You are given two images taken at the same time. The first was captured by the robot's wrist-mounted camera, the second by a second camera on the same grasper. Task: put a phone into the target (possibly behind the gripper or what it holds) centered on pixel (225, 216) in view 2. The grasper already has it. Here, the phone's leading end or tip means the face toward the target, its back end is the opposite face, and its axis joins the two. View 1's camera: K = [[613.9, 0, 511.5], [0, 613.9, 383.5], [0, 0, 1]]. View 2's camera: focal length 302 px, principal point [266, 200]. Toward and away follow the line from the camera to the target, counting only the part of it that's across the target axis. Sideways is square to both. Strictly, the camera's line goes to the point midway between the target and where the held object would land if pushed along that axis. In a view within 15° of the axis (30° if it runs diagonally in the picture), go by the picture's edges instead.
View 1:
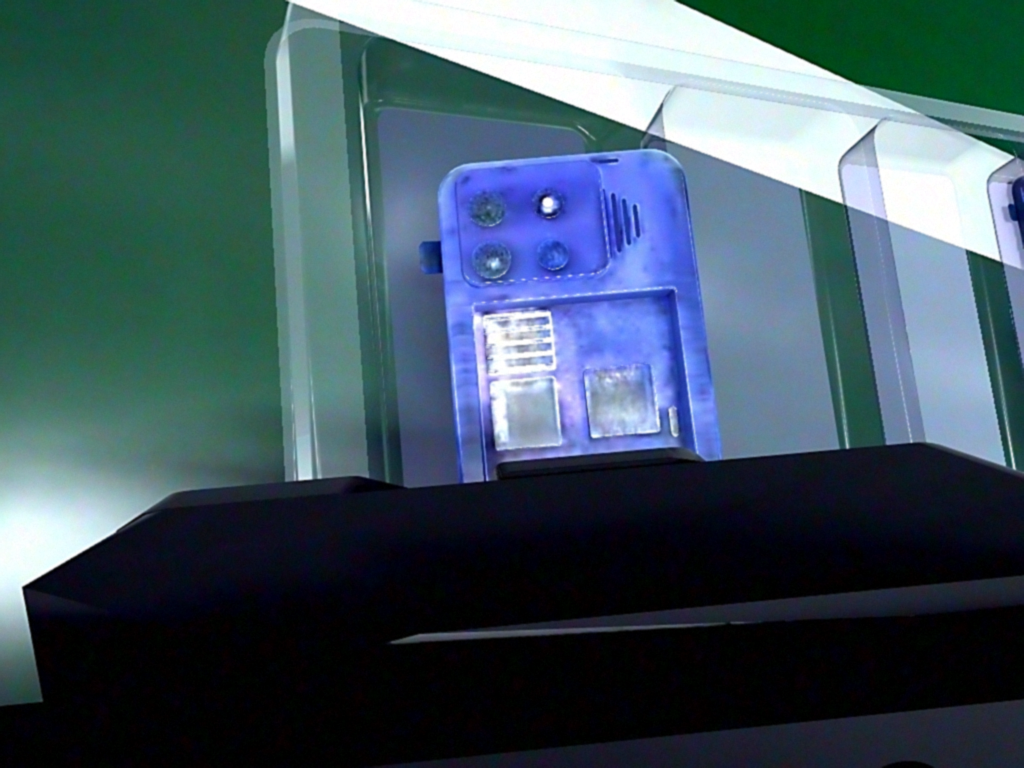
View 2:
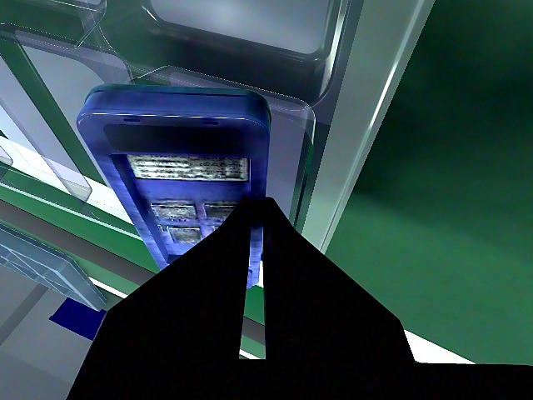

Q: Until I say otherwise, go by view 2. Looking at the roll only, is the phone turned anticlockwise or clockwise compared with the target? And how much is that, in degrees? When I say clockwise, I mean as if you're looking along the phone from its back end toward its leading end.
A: clockwise, 0.7°
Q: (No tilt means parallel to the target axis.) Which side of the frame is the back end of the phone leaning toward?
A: Right
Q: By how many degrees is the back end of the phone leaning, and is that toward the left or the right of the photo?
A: 19.9°, toward the right.
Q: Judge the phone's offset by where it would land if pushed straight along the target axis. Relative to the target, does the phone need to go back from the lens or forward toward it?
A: Back from the lens, 30.1 mm.
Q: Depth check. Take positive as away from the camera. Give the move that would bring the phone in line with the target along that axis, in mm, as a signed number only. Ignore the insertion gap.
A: +30.1
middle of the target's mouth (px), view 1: [537, 333]
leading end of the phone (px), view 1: [571, 452]
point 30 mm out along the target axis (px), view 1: [593, 302]
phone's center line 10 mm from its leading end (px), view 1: [575, 452]
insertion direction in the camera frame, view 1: [-0.36, 0.14, 0.92]
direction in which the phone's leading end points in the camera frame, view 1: [0.00, 0.13, 0.99]
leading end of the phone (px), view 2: [209, 208]
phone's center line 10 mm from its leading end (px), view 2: [207, 227]
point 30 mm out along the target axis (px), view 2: [200, 260]
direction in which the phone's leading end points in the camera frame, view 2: [0.00, -0.81, 0.59]
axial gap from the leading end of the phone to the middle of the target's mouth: 16.8 mm
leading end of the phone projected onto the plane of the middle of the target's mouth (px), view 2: [225, 182]
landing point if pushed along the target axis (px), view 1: [540, 455]
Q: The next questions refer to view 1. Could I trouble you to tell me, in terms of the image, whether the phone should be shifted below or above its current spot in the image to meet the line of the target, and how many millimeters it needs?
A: Above, 29.9 mm
